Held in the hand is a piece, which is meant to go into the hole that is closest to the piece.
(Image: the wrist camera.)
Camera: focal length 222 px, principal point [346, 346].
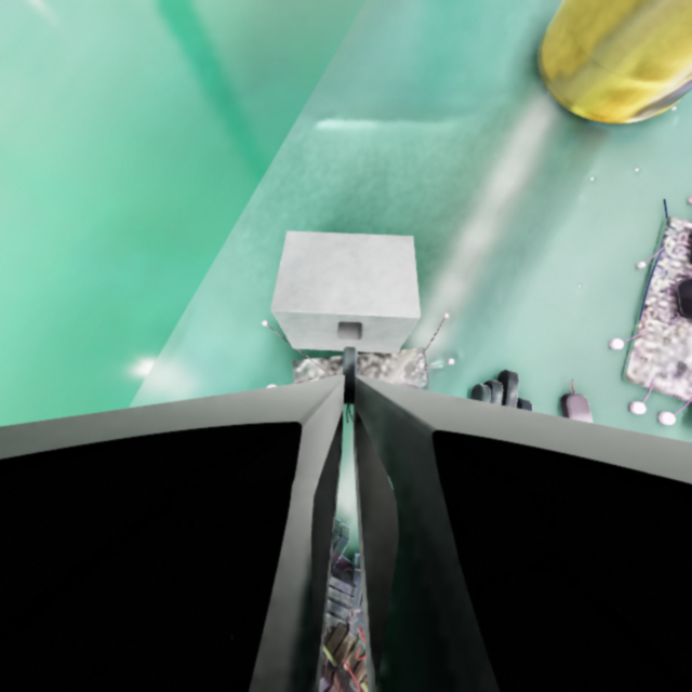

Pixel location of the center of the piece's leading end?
[350, 346]
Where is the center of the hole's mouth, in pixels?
[349, 331]
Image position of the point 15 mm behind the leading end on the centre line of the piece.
[349, 386]
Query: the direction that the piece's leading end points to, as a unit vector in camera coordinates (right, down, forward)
[0.03, -0.99, 0.10]
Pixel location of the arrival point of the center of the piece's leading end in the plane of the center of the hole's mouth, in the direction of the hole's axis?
[351, 329]
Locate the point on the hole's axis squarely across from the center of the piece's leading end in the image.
[349, 348]
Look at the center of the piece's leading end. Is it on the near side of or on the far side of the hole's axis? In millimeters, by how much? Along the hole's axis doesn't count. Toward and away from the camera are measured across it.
near side, 2 mm
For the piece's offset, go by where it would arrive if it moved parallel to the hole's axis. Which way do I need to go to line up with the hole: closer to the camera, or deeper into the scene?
Deeper into the scene.
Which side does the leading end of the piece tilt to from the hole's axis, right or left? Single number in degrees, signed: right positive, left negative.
-0.9
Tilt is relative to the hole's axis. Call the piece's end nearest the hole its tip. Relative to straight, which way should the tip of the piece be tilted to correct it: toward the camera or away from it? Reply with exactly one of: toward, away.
away
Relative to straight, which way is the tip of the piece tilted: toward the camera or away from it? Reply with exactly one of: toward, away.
toward
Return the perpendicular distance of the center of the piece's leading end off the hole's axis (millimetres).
2 mm
